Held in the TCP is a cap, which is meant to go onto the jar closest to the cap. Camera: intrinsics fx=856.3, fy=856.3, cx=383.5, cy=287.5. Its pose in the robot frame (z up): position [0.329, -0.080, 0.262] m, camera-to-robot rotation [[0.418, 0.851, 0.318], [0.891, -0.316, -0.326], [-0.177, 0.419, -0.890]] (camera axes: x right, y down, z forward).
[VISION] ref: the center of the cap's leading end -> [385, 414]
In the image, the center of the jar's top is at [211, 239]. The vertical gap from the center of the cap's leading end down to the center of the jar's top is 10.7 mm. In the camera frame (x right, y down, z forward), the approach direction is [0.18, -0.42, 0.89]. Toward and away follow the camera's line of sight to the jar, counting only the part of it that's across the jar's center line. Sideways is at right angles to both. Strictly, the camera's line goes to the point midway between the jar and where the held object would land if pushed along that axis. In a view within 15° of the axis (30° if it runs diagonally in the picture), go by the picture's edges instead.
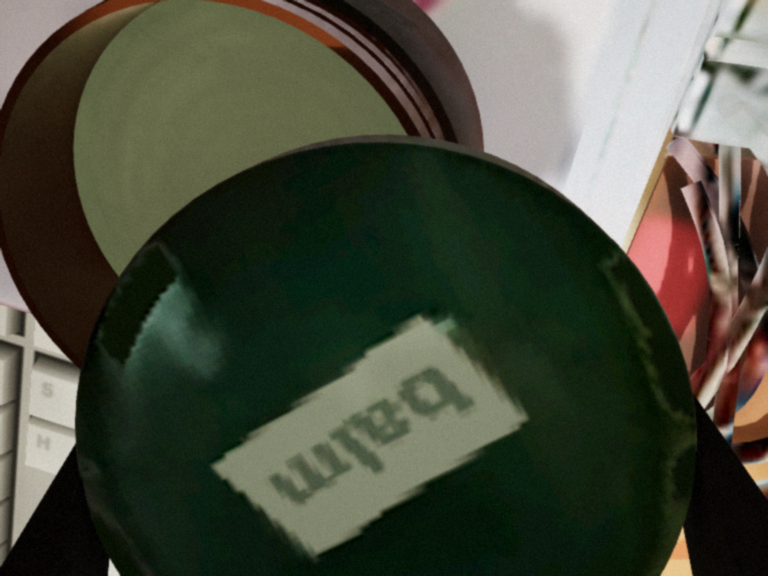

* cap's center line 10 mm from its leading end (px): [381, 442]
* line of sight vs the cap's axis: 22°
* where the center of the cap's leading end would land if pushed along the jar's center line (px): [397, 376]

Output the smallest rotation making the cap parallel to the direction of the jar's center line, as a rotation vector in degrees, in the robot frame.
[11, 8, 0]

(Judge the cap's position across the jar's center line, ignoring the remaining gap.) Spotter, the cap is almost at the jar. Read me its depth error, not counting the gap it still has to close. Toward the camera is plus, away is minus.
-5 mm

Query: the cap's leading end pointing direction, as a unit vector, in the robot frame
[0.13, -0.19, -0.97]

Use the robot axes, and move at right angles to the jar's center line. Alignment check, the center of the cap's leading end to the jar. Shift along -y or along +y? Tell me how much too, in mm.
-y, 17 mm

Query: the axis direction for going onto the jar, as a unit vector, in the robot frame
[0.00, 0.00, -1.00]

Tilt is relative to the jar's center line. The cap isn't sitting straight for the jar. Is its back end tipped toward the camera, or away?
Toward

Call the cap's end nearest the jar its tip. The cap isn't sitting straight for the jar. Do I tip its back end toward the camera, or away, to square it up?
Away

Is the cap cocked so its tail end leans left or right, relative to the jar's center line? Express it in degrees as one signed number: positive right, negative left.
0
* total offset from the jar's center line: 36 mm
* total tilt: 13°
